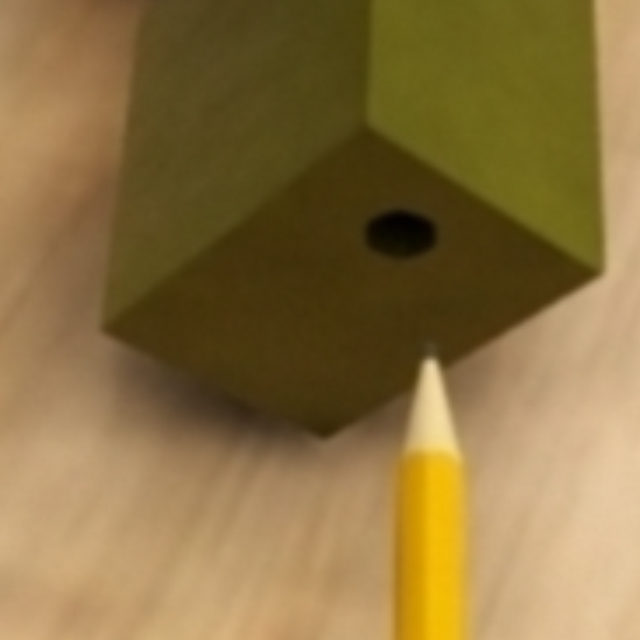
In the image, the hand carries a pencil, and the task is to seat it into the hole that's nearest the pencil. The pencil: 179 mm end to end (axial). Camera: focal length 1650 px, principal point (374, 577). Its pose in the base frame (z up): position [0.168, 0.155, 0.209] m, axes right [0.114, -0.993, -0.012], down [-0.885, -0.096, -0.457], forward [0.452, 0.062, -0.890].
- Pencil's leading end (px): (429, 343)
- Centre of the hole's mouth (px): (400, 235)
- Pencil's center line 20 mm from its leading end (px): (429, 484)
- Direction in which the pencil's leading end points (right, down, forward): [0.02, -0.83, 0.55]
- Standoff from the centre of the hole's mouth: 21 mm
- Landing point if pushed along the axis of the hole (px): (432, 200)
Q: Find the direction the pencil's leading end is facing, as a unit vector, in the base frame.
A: [0.99, 0.09, -0.11]
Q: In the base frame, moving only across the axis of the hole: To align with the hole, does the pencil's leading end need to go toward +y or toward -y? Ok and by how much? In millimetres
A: 4 mm +y
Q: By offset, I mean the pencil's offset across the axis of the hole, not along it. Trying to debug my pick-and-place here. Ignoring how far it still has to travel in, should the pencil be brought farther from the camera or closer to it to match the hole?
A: Farther
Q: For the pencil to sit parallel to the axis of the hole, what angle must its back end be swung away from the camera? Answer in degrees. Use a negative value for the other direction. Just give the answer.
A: 6
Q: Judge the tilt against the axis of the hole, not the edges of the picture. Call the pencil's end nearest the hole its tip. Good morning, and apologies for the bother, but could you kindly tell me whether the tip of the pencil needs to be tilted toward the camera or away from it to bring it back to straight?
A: Toward
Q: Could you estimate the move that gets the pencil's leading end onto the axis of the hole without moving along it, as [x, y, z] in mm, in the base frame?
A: [-0.3, 3.8, -6.5]
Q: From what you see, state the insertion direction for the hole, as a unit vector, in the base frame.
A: [1.00, 0.08, 0.00]
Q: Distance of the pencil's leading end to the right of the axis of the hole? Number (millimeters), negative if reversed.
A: 4
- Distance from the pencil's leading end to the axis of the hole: 8 mm
